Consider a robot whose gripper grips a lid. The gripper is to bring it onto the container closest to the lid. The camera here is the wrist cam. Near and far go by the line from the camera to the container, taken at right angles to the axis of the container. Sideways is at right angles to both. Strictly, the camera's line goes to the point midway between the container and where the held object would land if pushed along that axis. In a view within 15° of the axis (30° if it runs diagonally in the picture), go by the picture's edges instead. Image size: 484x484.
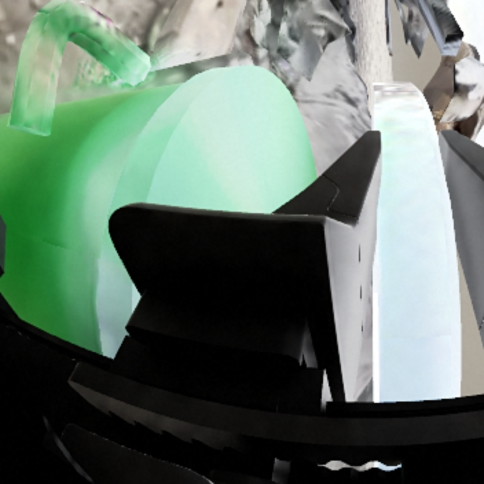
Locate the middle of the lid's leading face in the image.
[374, 303]
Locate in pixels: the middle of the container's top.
[274, 281]
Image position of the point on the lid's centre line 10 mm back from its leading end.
[394, 302]
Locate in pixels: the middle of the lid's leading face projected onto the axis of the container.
[368, 285]
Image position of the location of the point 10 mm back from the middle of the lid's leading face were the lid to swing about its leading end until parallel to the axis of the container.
[394, 303]
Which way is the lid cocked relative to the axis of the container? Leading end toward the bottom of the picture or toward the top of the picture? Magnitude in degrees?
1° down
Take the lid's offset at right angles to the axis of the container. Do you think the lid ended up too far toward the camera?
No
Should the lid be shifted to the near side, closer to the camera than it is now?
Yes
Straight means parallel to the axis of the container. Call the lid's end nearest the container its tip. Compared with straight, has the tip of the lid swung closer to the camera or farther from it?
closer
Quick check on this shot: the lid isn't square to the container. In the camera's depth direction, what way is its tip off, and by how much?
Toward the camera, 7°
